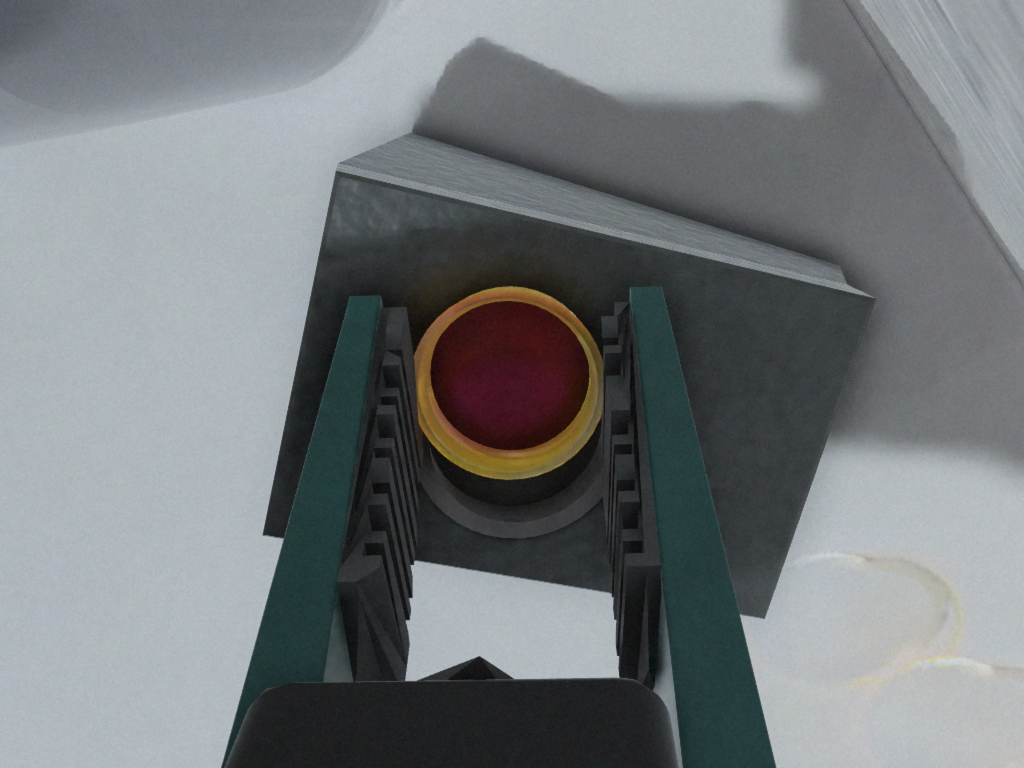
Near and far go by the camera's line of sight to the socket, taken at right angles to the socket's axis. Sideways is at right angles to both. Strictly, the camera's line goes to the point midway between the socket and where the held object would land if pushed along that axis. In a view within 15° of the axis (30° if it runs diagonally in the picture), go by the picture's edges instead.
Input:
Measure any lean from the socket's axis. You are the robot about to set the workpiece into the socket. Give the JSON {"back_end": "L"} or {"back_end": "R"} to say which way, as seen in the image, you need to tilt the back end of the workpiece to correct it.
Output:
{"back_end": "R"}
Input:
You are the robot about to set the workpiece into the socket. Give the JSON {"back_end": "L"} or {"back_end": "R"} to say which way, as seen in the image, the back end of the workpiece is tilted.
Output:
{"back_end": "L"}
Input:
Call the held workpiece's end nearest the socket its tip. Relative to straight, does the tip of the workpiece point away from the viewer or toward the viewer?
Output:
away
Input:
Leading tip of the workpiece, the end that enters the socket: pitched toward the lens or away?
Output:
Away
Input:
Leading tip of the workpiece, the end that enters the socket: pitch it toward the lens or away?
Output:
Toward the lens
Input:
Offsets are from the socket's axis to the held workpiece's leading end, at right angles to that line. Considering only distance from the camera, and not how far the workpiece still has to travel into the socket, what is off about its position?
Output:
It is too close to the camera
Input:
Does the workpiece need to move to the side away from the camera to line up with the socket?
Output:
Yes
